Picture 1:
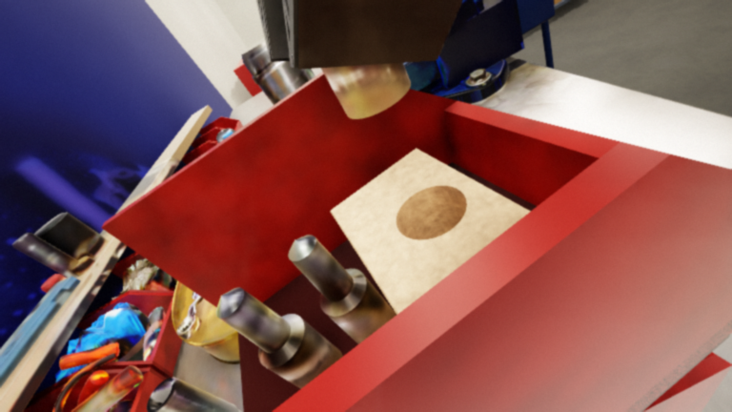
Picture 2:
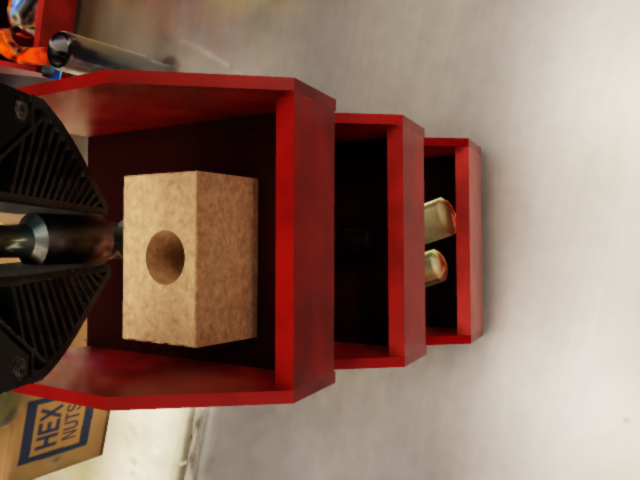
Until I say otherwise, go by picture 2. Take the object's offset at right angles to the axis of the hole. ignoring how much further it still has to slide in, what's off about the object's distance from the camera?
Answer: it's too close
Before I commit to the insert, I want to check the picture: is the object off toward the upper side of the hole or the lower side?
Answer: It's off toward the upper side in the picture.
